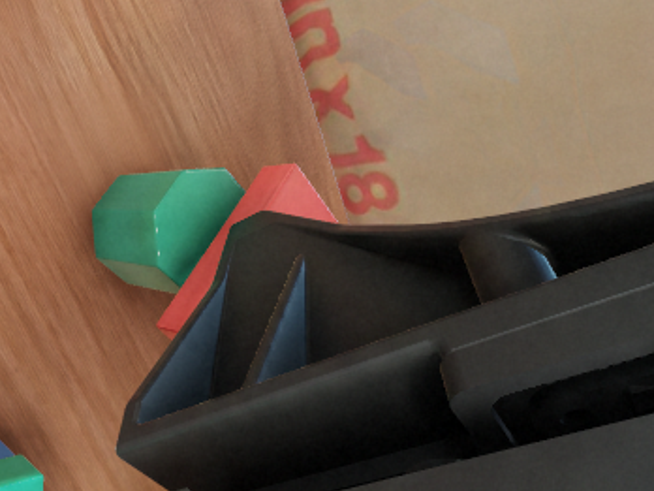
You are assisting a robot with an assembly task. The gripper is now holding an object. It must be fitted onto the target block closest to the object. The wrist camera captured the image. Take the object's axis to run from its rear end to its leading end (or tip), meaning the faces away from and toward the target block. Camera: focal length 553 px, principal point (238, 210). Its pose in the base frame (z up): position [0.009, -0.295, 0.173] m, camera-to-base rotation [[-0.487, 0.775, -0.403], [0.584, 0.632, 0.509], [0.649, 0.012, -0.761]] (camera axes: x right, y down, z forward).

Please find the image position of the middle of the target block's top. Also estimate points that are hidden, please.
(209, 231)
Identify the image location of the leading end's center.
(240, 269)
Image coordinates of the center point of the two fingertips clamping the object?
(277, 251)
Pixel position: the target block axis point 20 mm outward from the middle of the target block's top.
(254, 234)
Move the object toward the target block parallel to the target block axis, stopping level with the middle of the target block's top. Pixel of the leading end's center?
(230, 267)
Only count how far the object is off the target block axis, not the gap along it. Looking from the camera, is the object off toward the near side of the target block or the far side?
Far side
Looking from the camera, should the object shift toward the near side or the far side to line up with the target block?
Near side
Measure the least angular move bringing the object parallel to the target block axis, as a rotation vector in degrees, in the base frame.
[0, 1, 0]
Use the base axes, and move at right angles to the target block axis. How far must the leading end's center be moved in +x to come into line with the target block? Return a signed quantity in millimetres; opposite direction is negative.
-3.7
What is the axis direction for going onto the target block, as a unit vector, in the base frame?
[0.00, 0.00, -1.00]
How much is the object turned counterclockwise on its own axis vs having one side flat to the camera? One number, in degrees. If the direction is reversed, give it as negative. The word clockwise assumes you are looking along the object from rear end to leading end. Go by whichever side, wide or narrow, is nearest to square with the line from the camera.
-33
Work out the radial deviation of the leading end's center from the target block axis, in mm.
14.2
